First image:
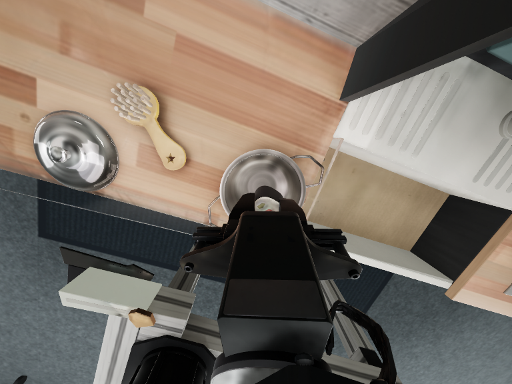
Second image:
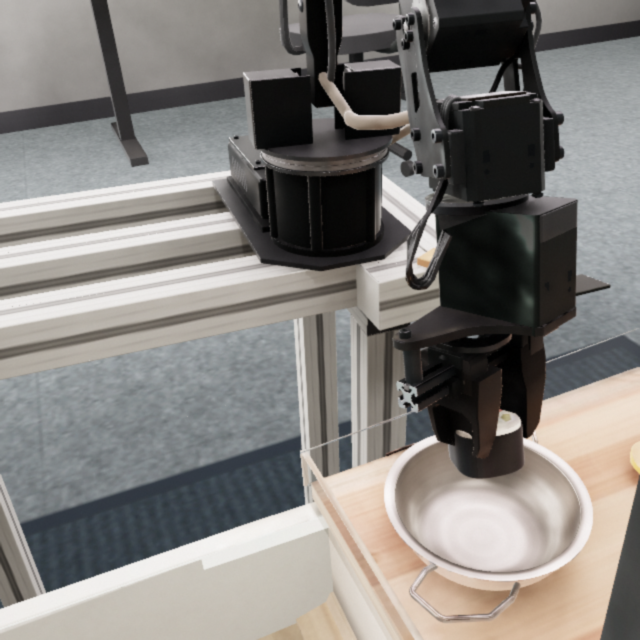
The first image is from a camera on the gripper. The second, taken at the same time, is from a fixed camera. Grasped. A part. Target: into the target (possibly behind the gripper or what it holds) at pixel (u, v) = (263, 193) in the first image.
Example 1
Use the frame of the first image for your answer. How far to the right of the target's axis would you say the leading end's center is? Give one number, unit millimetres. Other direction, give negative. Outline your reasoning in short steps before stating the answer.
Leading end at [265, 201], target at [263, 193]
Gap along the axis ≈ 23.0 mm
Pushed straight in, it lands at [263, 194]
Its miss has a component of 0.4 px to the right
Scale that way ≈ 0.9 px/mm
Offset = 0.4 / 0.9 = 0.4 mm
=> +0.4

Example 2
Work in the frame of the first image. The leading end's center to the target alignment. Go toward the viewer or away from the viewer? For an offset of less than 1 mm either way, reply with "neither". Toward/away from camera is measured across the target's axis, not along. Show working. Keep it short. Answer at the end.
The first image: leading end at [265, 201], target at [263, 193]
The second image: leading end at [486, 459], target at [484, 495]
Let g be the gap along the axis, d the offset away from the first image's camera, and s the offset to the right in the first image
s ≈ 0.4 mm
In the first image it looks 7.4 mm out along the axis: 0.31 g + 0.95 d = 7.4
In the second image it looks 15.9 mm out along the axis: 0.7 g + 0.24 d - 0.67 s = 15.9
Solving: g = 23.0 mm, d = 0.3 mm
=> neither

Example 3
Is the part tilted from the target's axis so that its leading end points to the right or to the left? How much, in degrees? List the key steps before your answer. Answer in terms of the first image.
Leading end at [265, 201]
10 mm back along its center line: [265, 207]
If it were straight, that would be at [266, 204]
The difference has a component of 1.4 px to the left
At about 1.09 px/mm, that's 1.4 / 1.09 = 1.3 mm
Its tail end leans asin(1.3 / 10) = 7° that way, so its leading end points to the right
=> right, 7°

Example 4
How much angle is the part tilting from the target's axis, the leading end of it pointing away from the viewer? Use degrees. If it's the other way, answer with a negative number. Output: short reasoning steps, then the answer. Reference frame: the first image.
If it were straight, the part would be seen about 20° from end-on
It's seen about 33° from end-on
Its tail end leans 33 - 20 = 13° away from the viewer, so its leading end points toward the viewer
=> -13
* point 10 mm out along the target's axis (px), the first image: [263, 196]
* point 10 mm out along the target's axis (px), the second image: [485, 479]
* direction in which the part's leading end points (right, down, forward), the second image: [0.16, 0.94, 0.30]
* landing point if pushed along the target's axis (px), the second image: [483, 495]

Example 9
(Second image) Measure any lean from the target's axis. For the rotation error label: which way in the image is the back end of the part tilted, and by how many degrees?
Left, 9°

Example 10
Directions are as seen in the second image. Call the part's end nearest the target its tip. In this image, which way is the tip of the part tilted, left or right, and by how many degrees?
Right, 9 degrees
